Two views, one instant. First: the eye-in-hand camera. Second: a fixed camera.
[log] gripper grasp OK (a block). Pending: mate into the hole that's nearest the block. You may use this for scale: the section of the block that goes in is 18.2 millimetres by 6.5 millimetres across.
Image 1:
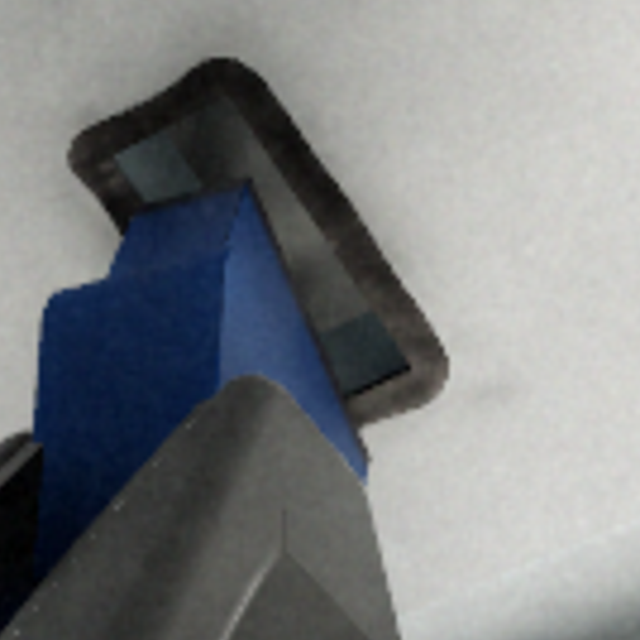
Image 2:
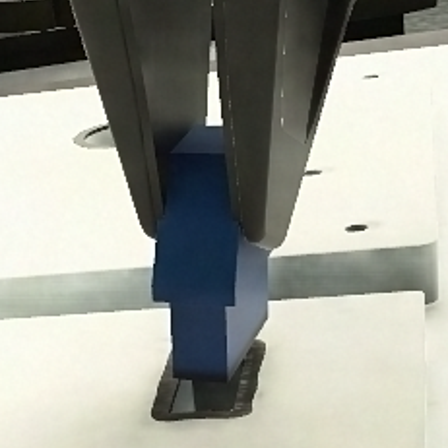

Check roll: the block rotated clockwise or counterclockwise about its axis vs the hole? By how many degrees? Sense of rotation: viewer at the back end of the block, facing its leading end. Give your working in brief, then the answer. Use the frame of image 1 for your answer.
Across its leading end, its midline runs from (201, 350) to (313, 322)
Matched to the hole, that would run from (206, 359) to (308, 313)
So it's rolled about 10° clockwise
So: clockwise, 10°

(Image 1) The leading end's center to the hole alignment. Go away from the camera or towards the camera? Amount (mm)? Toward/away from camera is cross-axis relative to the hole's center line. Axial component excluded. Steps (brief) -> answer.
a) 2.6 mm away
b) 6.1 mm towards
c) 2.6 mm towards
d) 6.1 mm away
Image 1: leading end at (256, 336), hole at (264, 265)
Image 2: leading end at (222, 347), hole at (209, 377)
Let g be the gap along the axis, d the offset away from image 1's camera, and s the offset to the right in image 1
s ≈ 0.2 mm
In image 1 it looks 3.8 mm out along the axis: 0.52 g + 0.85 d = 3.8
In image 2 it looks 3.5 mm out along the axis: 0.92 g + 0.26 d + 0.3 s = 3.5
Solving: g = 3.0 mm, d = 2.6 mm
So: c
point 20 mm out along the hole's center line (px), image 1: (225, 492)
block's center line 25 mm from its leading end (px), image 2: (215, 142)
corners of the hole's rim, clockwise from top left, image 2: (187, 348), (249, 344), (234, 410), (167, 413)
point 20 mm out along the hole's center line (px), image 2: (194, 216)
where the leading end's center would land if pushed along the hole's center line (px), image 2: (224, 370)
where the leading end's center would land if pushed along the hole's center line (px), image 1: (261, 306)
